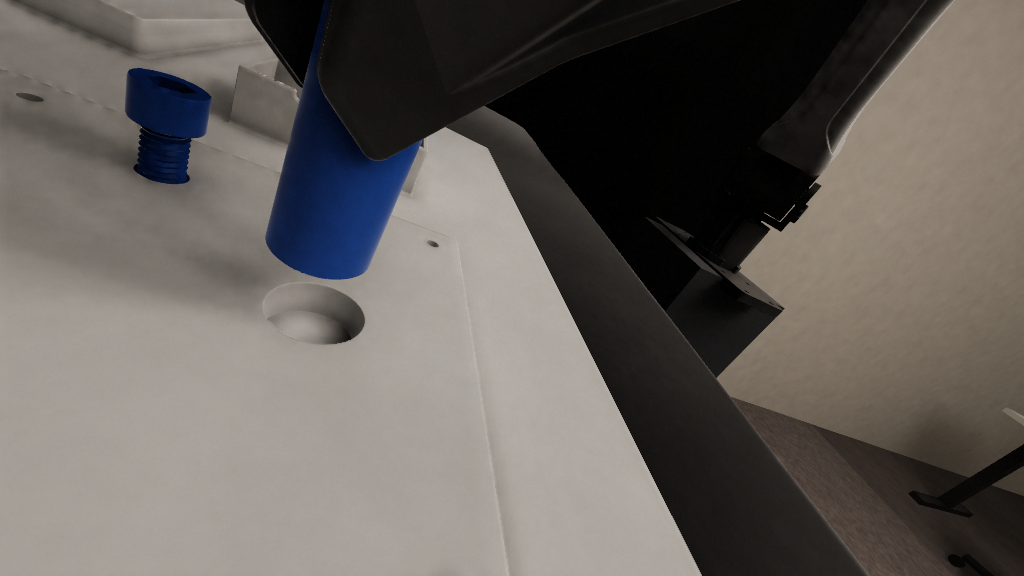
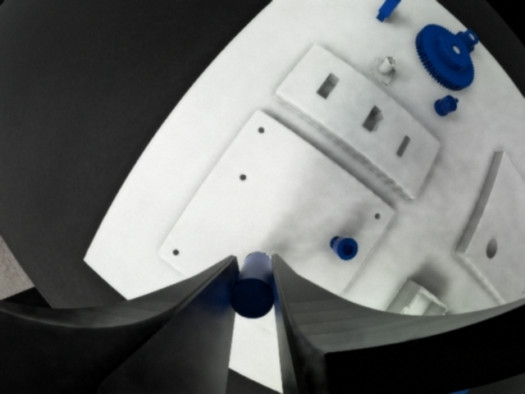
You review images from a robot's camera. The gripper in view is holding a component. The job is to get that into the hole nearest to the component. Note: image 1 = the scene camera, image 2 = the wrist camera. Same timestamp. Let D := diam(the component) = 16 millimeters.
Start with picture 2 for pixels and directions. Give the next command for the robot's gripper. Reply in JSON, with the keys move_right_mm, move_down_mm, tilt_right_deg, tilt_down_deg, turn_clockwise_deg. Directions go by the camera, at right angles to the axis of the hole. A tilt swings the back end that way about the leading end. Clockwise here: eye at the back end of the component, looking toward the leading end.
{"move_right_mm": 0.0, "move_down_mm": 3.1, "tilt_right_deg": 3, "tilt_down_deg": 1, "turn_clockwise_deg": 0}
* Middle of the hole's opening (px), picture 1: [317, 310]
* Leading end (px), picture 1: [320, 249]
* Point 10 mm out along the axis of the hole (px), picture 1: [331, 267]
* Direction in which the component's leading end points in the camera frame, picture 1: [-0.49, 0.74, 0.46]
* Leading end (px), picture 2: [258, 266]
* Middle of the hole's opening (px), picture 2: [258, 265]
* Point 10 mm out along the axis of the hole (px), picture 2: [258, 269]
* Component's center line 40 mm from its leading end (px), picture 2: [253, 291]
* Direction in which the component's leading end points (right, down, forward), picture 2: [0.03, 0.03, 1.00]
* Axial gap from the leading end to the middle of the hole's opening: 13.8 mm
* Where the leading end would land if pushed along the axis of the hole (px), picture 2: [258, 260]
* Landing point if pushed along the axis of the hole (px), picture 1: [300, 313]
